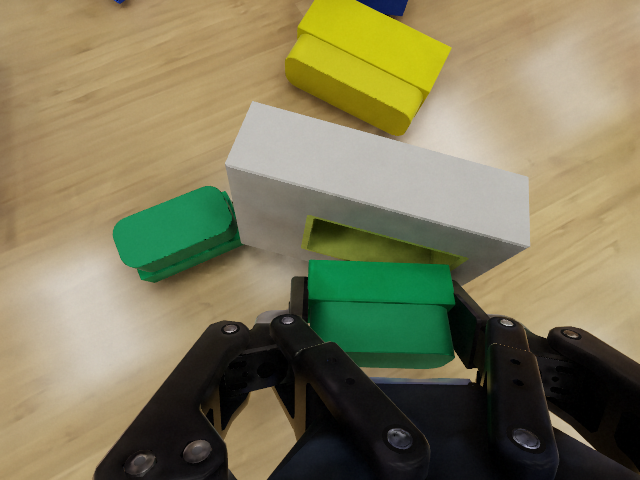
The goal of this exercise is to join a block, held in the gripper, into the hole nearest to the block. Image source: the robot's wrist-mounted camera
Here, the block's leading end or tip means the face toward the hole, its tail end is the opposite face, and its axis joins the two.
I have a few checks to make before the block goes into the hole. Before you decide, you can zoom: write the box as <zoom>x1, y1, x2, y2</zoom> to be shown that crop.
<zoom>230, 180, 530, 480</zoom>
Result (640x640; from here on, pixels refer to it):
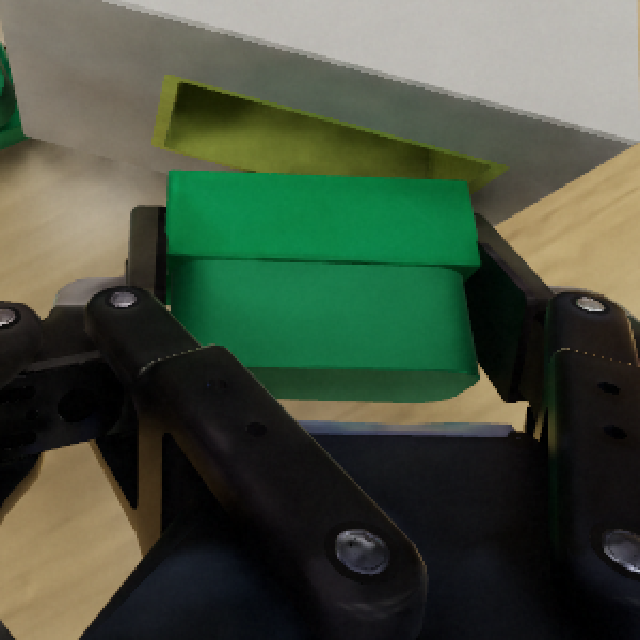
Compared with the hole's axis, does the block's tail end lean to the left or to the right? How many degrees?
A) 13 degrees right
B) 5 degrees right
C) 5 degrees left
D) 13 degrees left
A
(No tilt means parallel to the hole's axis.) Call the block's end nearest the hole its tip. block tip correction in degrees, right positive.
13
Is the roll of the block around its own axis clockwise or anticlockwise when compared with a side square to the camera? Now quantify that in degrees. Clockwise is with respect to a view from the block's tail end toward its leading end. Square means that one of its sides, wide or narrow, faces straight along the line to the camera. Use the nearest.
Clockwise, 11 degrees
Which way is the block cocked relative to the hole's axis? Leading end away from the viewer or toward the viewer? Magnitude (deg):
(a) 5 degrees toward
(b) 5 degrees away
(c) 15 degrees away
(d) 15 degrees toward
b
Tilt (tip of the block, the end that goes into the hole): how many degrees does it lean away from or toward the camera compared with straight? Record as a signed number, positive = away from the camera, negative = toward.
5°
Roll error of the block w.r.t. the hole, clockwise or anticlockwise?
Anticlockwise
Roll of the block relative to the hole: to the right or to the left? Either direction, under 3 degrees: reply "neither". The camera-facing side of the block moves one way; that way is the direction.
Left
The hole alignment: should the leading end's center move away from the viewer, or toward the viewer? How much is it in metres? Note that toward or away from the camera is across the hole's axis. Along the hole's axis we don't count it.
Toward, 0.0039 m
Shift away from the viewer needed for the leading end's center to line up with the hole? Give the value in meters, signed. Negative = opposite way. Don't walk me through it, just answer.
-0.0039
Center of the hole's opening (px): x=313, y=155
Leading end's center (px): x=306, y=206
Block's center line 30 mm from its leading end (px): x=315, y=339
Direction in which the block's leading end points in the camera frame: [0.02, -0.85, 0.52]
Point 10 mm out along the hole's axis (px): x=305, y=195
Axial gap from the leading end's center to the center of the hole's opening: 0.0111 m
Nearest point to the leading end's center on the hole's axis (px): x=305, y=200
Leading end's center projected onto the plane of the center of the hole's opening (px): x=314, y=162
